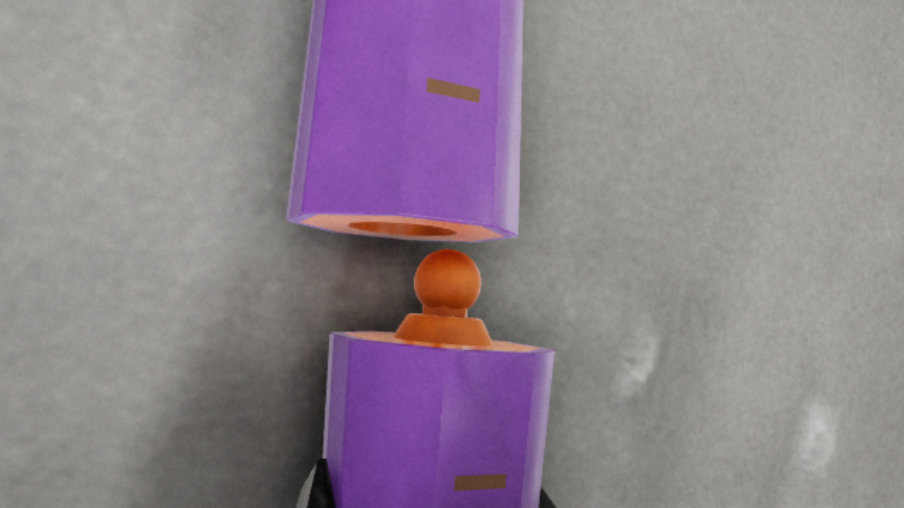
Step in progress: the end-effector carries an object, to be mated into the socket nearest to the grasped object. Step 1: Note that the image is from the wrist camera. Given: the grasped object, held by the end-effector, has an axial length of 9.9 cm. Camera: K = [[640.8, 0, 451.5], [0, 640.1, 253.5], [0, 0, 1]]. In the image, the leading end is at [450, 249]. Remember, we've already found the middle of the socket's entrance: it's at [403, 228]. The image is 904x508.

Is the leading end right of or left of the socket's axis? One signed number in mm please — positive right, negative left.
8
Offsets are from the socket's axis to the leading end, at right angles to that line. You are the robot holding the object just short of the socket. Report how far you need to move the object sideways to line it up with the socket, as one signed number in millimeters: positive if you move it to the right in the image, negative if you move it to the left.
-8 mm
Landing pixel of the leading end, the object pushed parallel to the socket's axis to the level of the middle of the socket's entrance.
[451, 234]
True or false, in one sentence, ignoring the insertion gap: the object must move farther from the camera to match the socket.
False, it must not move farther from the camera.
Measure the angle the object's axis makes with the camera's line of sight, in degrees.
85.2°
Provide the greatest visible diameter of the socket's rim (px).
105 px
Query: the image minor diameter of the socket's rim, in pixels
10 px
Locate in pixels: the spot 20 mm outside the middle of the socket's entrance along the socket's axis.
[393, 355]
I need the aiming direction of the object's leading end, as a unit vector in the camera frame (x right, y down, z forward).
[0.08, -0.99, 0.08]
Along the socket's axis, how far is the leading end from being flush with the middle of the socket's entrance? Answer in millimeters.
2 mm
